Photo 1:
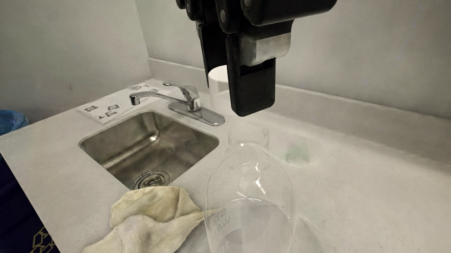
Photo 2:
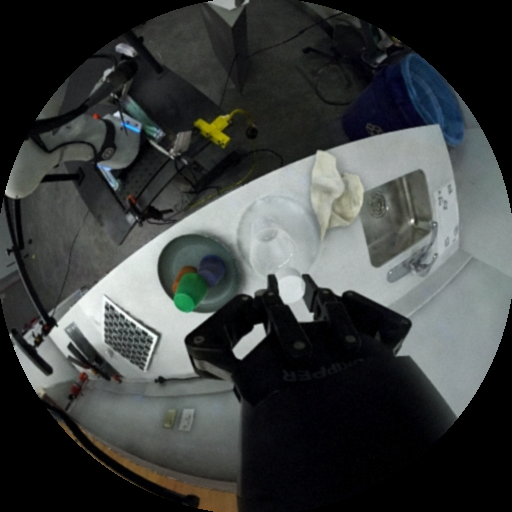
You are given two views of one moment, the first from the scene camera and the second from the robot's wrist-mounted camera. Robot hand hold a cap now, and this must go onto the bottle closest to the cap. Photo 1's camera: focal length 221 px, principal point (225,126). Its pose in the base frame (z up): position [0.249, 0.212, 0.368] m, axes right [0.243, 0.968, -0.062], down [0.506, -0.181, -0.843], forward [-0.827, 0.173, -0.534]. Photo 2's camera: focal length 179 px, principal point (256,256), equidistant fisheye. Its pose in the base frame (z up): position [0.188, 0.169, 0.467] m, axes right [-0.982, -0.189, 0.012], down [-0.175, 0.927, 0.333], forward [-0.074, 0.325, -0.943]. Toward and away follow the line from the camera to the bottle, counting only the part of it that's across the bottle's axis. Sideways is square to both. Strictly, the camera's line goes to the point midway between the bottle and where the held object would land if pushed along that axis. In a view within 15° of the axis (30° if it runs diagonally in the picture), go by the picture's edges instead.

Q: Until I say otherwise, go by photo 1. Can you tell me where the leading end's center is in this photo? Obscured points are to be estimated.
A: (236,102)

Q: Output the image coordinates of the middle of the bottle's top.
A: (248,154)

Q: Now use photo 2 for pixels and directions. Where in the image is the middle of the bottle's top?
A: (279,270)

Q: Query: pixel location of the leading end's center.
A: (287,280)

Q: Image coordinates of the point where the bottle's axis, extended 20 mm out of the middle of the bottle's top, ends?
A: (281,278)

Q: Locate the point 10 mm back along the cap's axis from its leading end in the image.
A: (288,286)

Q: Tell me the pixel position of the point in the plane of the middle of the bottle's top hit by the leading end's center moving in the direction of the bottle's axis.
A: (281,266)

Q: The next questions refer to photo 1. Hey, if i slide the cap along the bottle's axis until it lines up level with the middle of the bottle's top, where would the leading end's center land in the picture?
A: (238,155)

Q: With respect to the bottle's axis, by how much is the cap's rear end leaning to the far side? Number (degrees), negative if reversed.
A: 0

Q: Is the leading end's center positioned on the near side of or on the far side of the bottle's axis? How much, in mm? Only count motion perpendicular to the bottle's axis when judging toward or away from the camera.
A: 0.4 mm to the near side

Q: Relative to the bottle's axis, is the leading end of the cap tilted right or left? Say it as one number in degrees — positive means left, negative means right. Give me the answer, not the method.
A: 1

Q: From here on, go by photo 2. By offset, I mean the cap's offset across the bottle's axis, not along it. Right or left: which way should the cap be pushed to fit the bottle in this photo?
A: It should be pushed to the left.
